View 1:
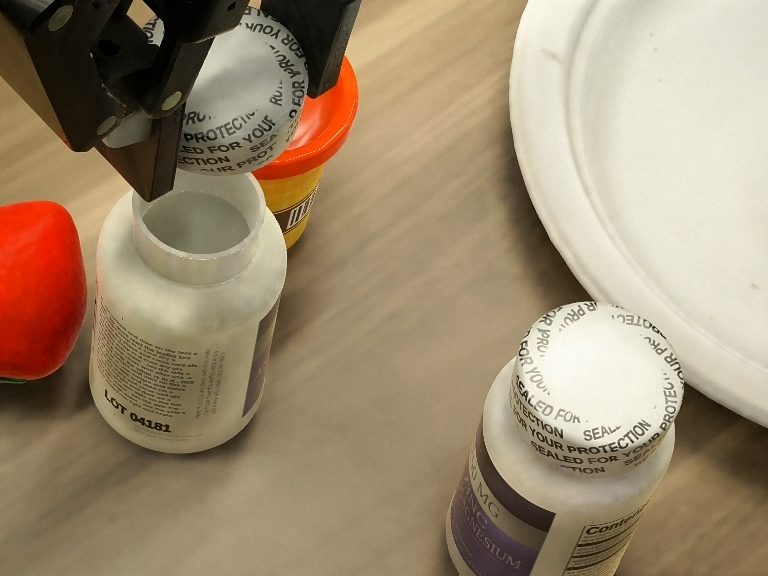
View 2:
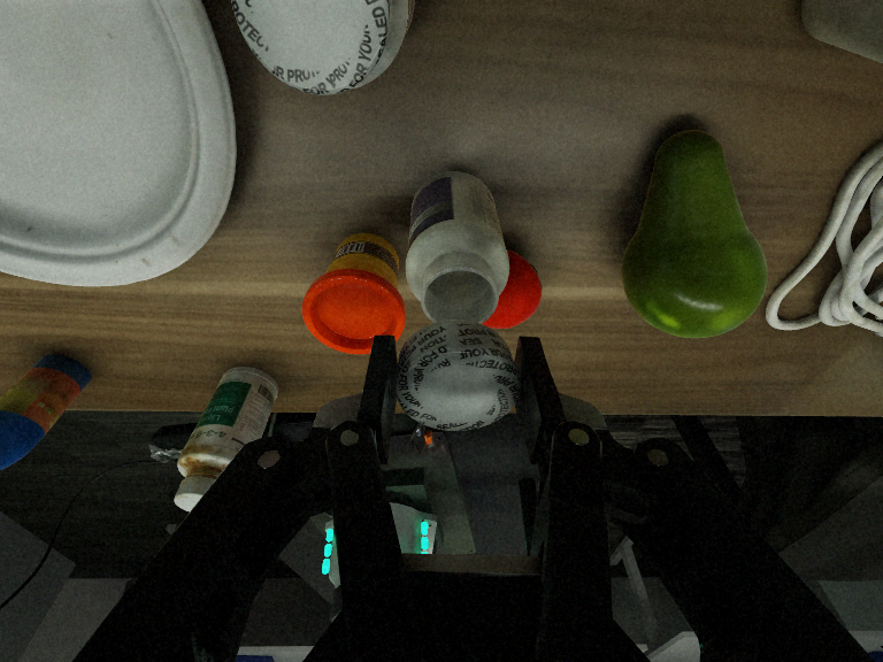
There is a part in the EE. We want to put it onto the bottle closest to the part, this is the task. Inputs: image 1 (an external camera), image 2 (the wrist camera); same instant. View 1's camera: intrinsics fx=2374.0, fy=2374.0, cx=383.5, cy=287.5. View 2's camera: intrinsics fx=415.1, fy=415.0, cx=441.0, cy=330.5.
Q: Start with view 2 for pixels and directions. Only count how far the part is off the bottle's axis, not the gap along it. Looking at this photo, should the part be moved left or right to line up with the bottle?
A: It should be moved right.

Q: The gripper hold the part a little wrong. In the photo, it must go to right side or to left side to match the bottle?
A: Right side

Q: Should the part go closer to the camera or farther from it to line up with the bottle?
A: Closer

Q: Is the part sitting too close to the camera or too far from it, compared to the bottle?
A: Too far

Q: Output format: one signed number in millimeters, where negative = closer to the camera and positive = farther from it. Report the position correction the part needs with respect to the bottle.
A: -2
